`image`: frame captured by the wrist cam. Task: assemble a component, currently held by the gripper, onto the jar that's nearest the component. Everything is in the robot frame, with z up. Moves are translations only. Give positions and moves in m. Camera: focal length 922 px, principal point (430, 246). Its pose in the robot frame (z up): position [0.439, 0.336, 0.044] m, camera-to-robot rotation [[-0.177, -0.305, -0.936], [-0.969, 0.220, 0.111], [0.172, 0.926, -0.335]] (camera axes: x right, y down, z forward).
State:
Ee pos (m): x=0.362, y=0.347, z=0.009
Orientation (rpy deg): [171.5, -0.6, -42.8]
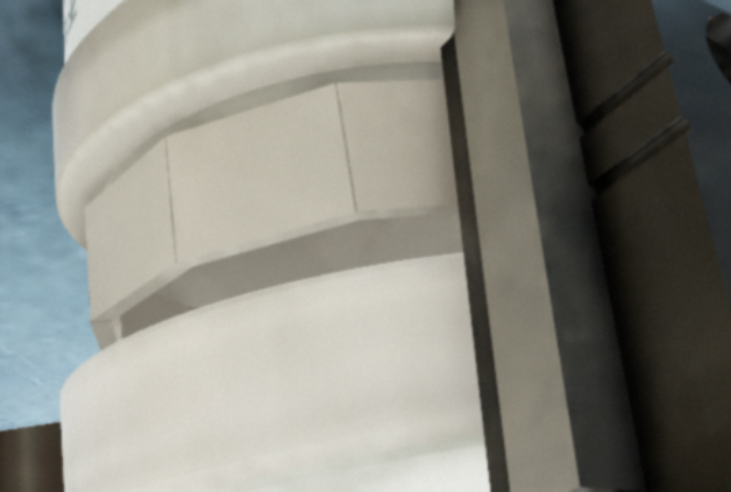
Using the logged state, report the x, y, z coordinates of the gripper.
x=0.362, y=0.347, z=0.009
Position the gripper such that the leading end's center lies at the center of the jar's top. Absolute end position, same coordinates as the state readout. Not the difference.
x=0.364, y=0.347, z=0.006
